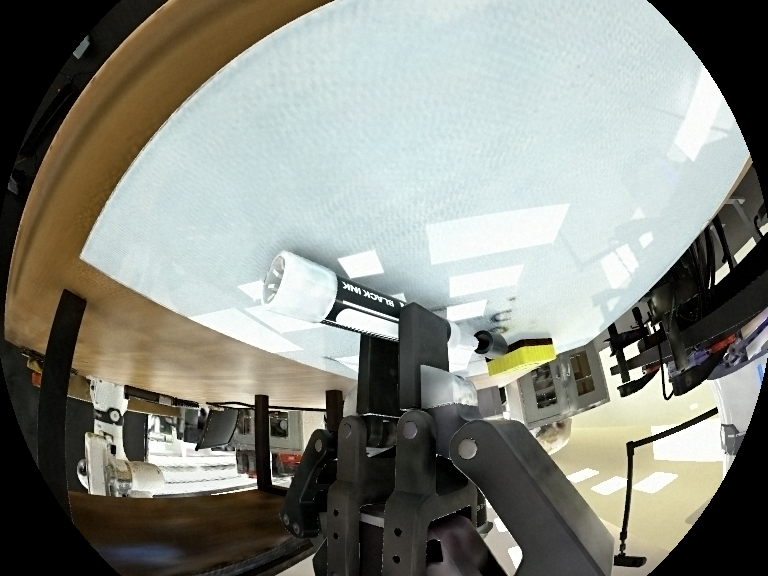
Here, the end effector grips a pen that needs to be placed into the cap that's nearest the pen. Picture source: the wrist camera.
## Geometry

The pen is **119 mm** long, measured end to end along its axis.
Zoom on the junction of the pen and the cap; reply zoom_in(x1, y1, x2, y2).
zoom_in(400, 290, 500, 390)
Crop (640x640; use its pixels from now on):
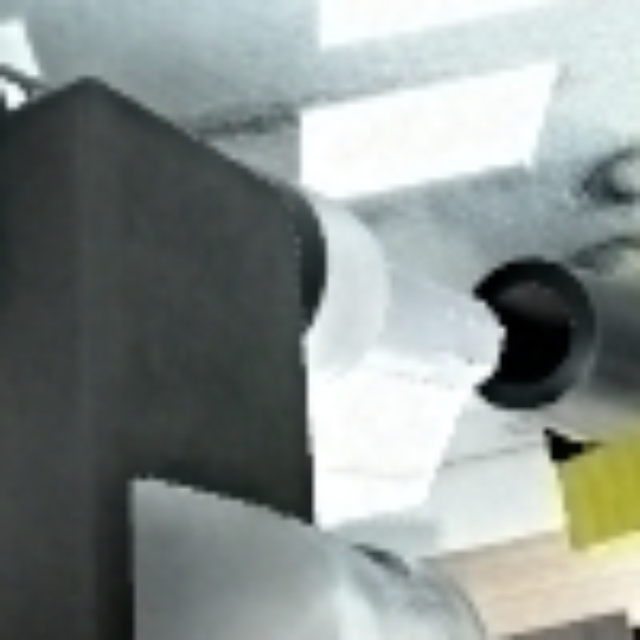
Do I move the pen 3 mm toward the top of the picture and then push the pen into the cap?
Yes. It's already straight, so go ahead.
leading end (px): [460, 344]
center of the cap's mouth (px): [524, 334]
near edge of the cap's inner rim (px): [568, 347]
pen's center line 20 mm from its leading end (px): [354, 312]
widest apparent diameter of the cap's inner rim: 103 px
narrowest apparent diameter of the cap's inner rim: 91 px
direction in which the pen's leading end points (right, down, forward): [0.70, 0.30, 0.65]
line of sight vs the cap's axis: 24.9°
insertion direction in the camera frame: [0.69, 0.29, 0.66]
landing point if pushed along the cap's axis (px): [513, 360]
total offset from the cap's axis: 3 mm
